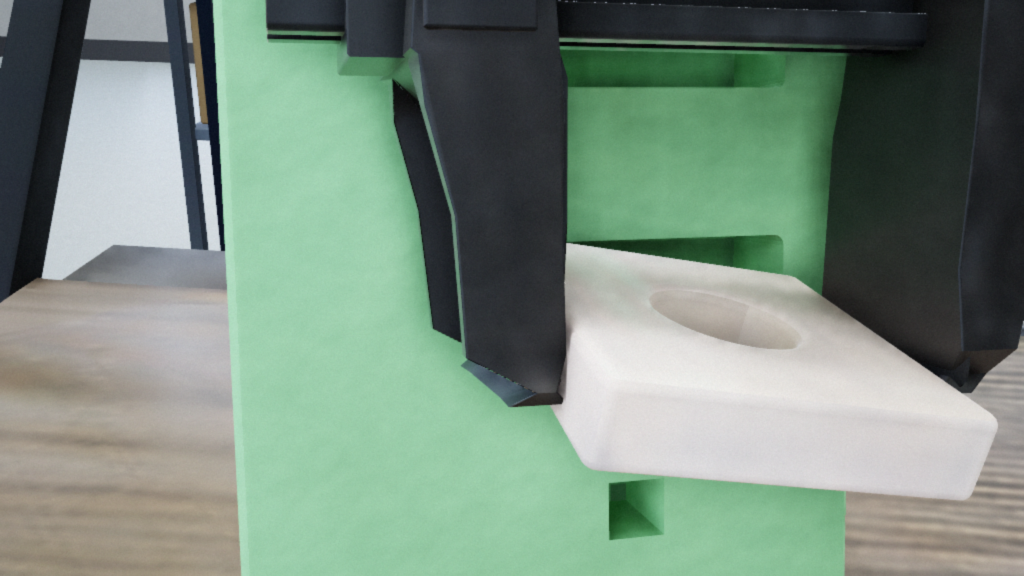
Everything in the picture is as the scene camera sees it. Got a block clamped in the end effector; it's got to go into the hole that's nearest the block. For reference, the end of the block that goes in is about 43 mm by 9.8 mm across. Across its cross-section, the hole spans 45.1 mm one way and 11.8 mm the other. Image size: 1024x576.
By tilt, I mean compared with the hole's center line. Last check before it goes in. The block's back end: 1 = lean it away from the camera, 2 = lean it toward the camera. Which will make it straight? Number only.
2

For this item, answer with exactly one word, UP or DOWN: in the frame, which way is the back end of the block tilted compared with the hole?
DOWN

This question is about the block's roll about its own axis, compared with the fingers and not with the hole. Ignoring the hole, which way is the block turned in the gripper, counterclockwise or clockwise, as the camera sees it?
It's turned clockwise in the gripper.

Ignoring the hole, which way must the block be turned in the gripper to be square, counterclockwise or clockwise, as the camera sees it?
It must be turned counterclockwise in the gripper.

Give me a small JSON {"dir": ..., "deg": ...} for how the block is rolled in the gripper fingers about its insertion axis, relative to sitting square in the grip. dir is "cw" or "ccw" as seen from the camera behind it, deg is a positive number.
{"dir": "cw", "deg": 10}

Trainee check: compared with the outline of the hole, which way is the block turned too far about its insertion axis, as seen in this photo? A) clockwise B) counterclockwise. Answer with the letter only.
A

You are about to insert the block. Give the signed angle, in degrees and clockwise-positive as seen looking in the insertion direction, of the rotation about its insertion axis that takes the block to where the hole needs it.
-10°
